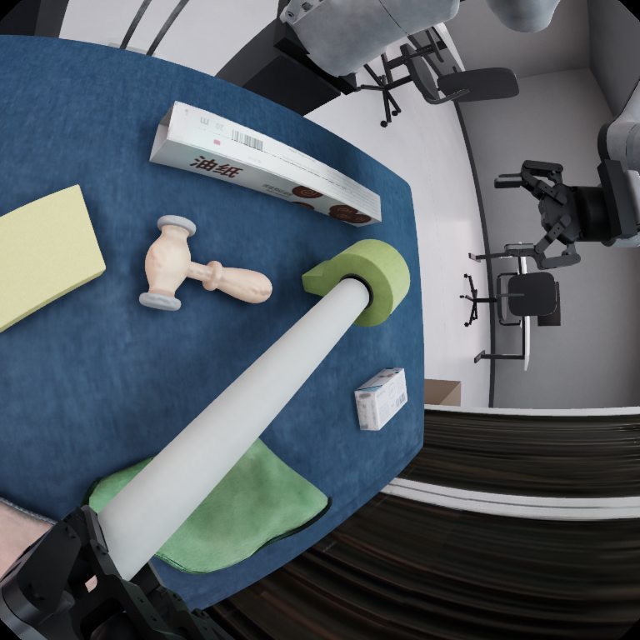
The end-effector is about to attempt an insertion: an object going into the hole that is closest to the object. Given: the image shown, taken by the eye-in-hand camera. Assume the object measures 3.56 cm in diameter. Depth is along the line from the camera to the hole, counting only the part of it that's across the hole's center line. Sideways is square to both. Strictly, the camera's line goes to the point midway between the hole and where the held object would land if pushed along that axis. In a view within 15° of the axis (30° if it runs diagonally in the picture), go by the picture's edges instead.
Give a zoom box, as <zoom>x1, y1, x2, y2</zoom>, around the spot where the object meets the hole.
<zoom>260, 240, 410, 390</zoom>
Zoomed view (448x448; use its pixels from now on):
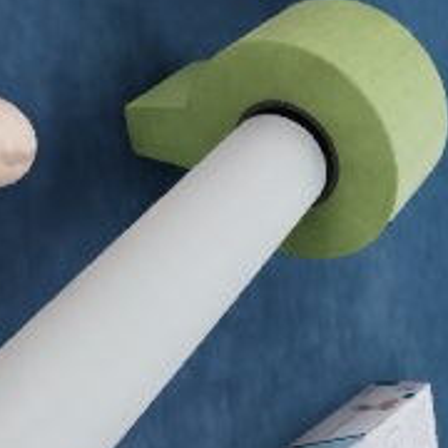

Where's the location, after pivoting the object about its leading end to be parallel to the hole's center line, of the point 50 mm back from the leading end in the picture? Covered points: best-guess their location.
(193, 237)

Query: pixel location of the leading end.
(277, 162)

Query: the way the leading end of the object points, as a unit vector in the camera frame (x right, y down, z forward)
[0.49, -0.50, 0.72]

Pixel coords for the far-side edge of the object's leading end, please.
(246, 190)

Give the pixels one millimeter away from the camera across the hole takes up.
2.2

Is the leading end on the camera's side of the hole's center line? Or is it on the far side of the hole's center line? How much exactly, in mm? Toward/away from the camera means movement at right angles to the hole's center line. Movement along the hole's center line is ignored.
far side, 0.9 mm

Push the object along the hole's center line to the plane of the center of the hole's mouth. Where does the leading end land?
(283, 156)

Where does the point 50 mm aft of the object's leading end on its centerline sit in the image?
(208, 236)

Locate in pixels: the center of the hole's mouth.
(285, 155)

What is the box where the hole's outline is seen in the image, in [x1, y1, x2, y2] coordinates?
[240, 106, 333, 202]

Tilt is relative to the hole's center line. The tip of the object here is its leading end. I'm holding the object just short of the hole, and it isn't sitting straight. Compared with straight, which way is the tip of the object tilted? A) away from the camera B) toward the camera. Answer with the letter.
A

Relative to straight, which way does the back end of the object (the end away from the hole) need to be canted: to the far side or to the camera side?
Far side
